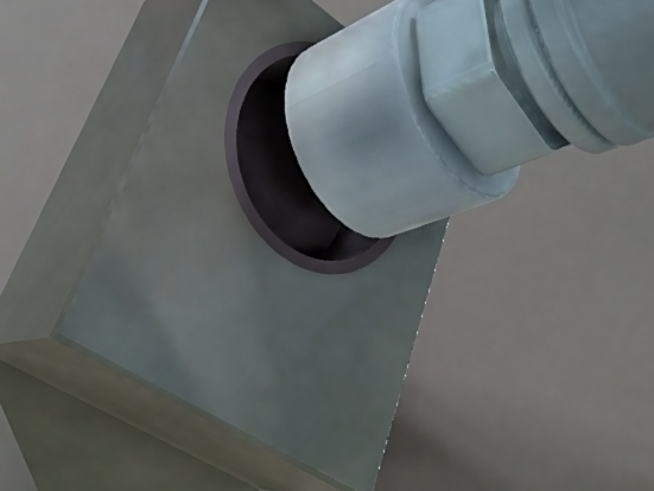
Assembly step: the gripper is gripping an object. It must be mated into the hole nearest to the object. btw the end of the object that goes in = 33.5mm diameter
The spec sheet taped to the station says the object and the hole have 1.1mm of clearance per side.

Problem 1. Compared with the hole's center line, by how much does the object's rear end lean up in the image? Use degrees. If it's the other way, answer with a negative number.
+4

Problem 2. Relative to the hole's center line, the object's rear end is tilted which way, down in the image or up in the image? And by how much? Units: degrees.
Up, 4°

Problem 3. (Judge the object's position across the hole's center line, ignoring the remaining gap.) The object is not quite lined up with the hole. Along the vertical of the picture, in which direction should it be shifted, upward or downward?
Downward

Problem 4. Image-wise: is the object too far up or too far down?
Too far up

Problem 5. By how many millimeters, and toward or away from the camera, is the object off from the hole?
1.4 mm away from the camera.

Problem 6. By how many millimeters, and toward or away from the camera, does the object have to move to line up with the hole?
1.4 mm toward the camera.

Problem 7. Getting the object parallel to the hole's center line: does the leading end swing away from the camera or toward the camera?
Away

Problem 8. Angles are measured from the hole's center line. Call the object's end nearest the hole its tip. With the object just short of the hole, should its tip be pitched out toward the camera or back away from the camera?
Back away from the camera
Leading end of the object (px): (352, 141)
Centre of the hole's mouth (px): (323, 156)
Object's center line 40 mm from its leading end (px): (585, 37)
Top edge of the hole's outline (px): (289, 55)
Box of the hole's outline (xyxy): [236, 54, 400, 260]
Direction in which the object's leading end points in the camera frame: [-0.68, 0.30, 0.67]
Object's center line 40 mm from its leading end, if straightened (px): (560, 69)
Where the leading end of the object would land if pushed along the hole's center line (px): (327, 149)
